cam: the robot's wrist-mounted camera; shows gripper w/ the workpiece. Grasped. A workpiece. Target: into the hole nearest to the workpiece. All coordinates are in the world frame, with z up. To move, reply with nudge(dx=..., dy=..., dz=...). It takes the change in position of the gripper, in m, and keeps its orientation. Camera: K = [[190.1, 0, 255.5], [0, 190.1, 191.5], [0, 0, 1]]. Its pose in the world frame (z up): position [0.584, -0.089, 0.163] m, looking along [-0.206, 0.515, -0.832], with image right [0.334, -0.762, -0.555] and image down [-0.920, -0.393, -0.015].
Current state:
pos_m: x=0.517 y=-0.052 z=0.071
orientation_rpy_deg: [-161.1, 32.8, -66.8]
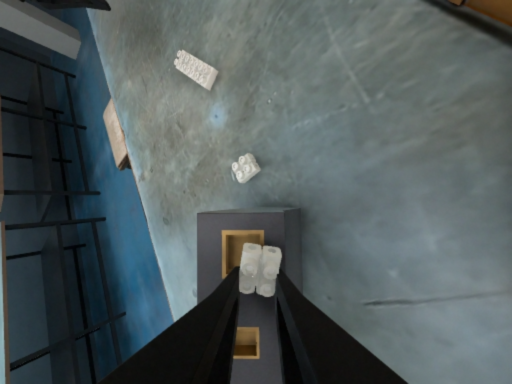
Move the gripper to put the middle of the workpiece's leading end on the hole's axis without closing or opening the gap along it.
nudge(dx=-0.001, dy=0.009, dz=0.005)
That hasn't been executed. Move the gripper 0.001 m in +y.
nudge(dx=0.000, dy=0.001, dz=0.000)
